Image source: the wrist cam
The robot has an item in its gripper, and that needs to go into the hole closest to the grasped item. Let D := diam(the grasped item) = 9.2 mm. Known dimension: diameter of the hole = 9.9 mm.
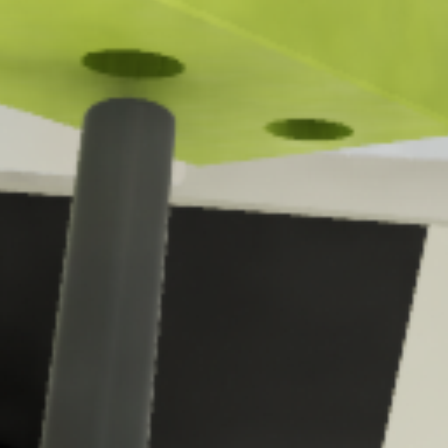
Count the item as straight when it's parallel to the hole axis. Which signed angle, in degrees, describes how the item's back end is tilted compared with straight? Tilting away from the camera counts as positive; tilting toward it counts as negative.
-12°
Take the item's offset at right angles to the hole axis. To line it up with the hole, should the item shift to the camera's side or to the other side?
the camera's side
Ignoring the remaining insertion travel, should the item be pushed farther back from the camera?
No.
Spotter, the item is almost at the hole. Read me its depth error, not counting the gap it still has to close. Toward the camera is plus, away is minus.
-7.7 mm
